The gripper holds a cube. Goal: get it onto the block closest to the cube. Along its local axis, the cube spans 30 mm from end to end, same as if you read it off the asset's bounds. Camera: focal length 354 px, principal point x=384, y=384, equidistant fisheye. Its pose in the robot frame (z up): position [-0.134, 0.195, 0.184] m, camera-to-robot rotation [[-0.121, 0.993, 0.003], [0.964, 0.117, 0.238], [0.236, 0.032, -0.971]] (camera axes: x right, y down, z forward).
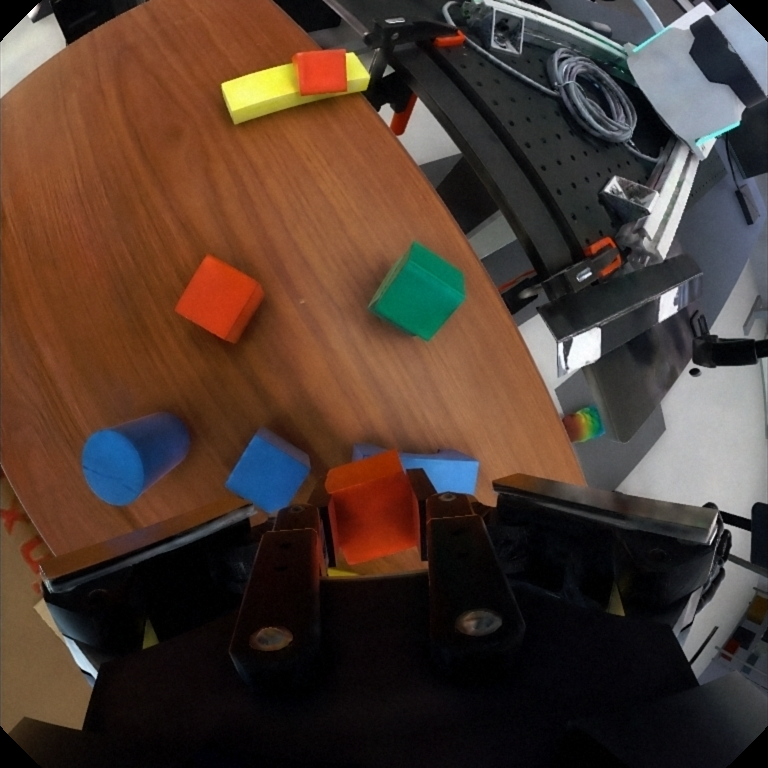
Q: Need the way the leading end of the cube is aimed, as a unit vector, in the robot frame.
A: [-0.04, 0.19, -0.98]

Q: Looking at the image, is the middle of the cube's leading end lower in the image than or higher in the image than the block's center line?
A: higher

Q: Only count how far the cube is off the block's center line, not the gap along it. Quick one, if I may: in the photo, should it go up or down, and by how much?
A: Down, 6.5 mm

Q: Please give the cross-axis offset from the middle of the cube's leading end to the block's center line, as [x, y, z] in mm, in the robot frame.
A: [3.1, 27.7, 0.0]

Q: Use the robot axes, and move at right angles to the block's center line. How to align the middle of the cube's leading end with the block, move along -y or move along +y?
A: +y

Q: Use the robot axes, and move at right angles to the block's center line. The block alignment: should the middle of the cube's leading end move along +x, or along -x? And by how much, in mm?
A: +x, 3.1 mm

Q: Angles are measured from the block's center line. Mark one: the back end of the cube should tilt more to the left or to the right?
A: right

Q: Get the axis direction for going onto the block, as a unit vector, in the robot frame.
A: [0.00, 0.00, -1.00]

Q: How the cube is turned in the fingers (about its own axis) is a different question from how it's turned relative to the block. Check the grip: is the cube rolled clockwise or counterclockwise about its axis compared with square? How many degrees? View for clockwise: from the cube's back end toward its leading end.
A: counterclockwise, 13.5°

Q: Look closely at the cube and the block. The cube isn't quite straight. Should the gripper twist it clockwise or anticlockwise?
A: clockwise

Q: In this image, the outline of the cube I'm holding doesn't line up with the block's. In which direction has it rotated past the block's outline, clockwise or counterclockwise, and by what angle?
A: Counterclockwise, 25.2°.
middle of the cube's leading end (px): x=373, y=490
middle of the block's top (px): x=421, y=487
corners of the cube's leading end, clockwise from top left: x=328, y=469, x=396, y=447, x=416, y=509, x=351, y=528
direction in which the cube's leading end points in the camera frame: [-0.04, -0.05, 1.00]
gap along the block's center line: 16.2 mm
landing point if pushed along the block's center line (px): x=365, y=479
